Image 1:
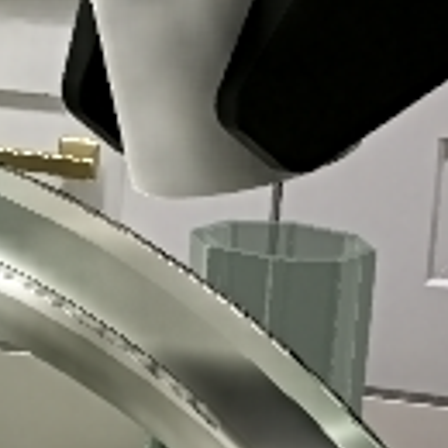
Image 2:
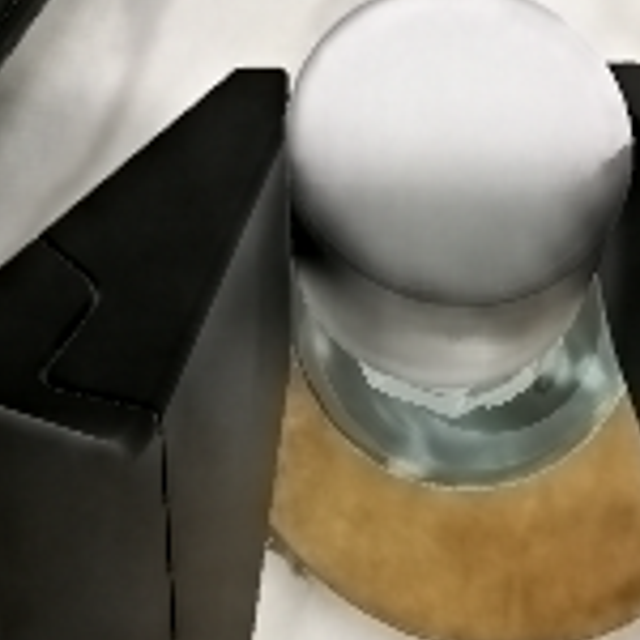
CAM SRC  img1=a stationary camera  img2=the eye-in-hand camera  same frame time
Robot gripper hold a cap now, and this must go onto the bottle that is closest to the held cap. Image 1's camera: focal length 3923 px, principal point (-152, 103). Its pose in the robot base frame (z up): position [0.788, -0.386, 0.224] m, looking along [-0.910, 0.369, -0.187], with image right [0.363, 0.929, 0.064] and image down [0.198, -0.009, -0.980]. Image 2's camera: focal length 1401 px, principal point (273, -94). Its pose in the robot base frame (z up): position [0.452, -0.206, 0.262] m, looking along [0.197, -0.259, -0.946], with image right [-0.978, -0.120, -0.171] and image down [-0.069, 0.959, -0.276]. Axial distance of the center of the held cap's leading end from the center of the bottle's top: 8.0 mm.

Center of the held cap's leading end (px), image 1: (248, 160)
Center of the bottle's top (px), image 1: (283, 240)
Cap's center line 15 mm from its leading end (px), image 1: (215, 11)
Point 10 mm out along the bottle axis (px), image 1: (292, 139)
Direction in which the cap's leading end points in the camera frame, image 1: [0.23, 0.95, 0.21]
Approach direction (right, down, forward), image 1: [-0.06, 0.98, 0.19]
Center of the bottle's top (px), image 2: (443, 299)
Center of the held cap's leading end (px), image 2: (440, 236)
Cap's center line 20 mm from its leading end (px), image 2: (456, 133)
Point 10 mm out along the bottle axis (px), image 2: (436, 298)
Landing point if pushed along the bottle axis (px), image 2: (445, 241)
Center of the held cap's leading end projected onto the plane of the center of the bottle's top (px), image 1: (242, 241)
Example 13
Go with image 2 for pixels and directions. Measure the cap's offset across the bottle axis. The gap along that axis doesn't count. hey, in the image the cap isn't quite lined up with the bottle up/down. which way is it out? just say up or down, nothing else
up
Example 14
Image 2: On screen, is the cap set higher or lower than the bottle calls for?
higher
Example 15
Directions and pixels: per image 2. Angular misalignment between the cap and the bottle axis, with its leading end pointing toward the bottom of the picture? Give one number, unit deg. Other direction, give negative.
16
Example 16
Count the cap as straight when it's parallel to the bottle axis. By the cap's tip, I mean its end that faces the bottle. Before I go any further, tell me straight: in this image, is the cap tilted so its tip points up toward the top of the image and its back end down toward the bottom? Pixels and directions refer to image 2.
No
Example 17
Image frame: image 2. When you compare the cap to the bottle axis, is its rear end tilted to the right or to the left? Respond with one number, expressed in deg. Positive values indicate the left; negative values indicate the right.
-7
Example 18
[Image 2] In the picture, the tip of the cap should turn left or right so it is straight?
right
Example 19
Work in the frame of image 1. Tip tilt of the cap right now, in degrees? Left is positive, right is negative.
-17°
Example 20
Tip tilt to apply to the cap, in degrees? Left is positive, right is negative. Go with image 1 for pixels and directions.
+17°
